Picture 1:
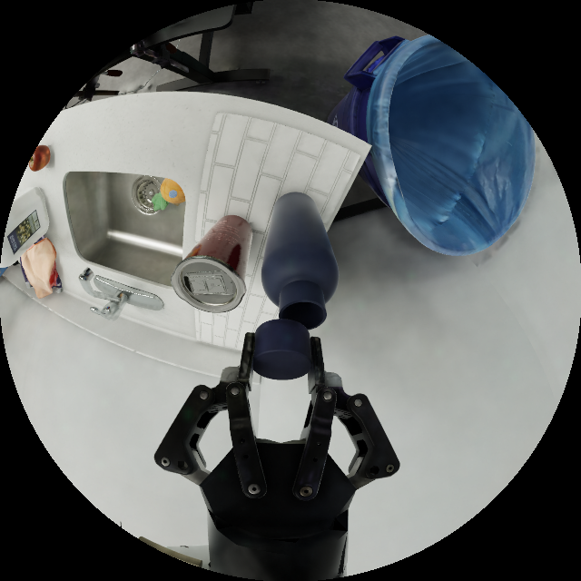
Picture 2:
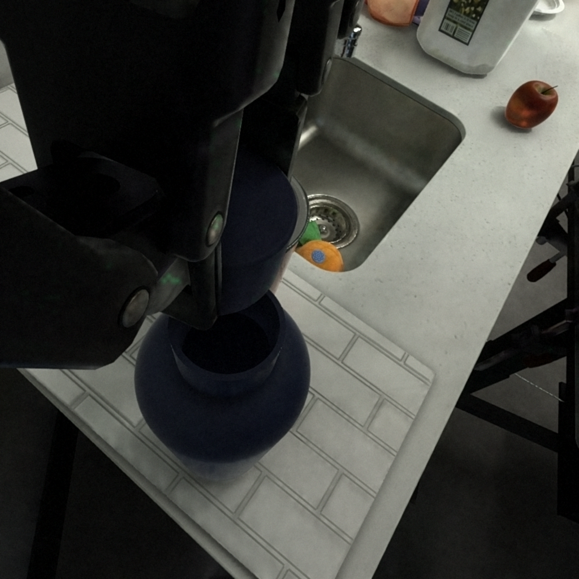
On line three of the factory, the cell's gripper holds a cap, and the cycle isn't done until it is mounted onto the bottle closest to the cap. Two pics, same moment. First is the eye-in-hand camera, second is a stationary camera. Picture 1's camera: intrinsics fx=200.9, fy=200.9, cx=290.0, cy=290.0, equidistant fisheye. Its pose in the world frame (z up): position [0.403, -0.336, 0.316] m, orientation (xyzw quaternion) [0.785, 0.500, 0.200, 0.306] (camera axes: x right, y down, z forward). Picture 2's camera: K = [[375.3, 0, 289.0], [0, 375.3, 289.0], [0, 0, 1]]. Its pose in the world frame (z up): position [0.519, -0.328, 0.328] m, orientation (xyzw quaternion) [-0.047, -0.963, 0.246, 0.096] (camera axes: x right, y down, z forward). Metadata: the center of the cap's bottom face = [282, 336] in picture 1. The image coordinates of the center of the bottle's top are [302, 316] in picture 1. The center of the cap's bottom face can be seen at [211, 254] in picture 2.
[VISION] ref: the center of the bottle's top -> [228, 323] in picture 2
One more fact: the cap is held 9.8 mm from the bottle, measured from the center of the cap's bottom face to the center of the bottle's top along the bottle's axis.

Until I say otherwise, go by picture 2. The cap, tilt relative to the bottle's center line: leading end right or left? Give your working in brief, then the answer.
Leading end at [211, 254]
10 mm back along its center line: [213, 235]
If it were straight, that would be at [210, 235]
The difference has a component of 2.4 px right
At about 3.53 px/mm, that's 2.4 / 3.53 = 0.7 mm
Its back end leans asin(0.7 / 10) = 4° that way, so its leading end points left
=> Left
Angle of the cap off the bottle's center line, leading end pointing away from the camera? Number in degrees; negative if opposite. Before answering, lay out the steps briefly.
If it were straight, the cap would be seen about 34° from end-on
It's seen about 33° from end-on
Its back end leans 34 - 33 = 1° closer to the camera, so its leading end points farther from the camera
=> 1
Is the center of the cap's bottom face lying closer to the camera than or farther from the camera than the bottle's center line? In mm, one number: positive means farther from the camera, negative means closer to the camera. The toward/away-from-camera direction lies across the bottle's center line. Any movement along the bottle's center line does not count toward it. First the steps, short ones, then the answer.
Picture 2: leading end at [211, 254], bottle at [228, 323]
Picture 1: leading end at [282, 336], bottle at [302, 316]
Let g be the gap along the axis, d the offset away from picture 2's camera, and s the offset to the right in picture 2
s ≈ -5.4 mm
In picture 2 it looks 21.1 mm out along the axis: 0.4 g + 0.91 d + 0.05 s = 21.1
In picture 1 it looks 14.3 mm out along the axis: 0.77 g + 0.18 d - 0.61 s = 14.3
Solving: g = 9.8 mm, d = 19.2 mm
=> 19.2
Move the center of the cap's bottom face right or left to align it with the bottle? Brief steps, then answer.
Leading end at [211, 254], bottle at [228, 323]
Gap along the axis ≈ 9.8 mm
Pushed straight on, it lands at [211, 271]
Its miss has a component of 17.1 px left
Scale that way ≈ 3.14 px/mm
Offset = 17.1 / 3.14 = 5.4 mm
=> Right
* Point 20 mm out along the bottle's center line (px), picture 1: [304, 339]
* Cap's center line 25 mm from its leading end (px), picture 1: [281, 364]
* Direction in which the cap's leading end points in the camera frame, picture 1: [-0.01, -0.63, 0.78]
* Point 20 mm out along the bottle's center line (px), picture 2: [230, 292]
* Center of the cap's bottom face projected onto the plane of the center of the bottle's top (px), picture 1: [282, 326]
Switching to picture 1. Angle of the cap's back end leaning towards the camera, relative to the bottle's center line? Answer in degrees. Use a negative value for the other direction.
4
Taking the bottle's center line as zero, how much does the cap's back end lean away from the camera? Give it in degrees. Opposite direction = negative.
-4
